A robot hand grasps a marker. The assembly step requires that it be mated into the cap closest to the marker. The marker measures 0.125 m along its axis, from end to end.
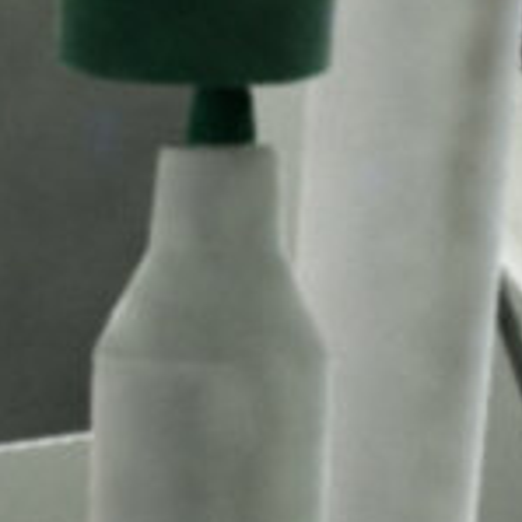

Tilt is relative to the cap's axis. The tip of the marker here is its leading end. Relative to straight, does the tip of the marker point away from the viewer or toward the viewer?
away

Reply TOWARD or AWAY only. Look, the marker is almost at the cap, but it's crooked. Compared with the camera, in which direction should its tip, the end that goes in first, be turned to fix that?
TOWARD

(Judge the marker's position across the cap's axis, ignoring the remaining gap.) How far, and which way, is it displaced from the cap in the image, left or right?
1.8 mm right

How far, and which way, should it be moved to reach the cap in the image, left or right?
1.8 mm left
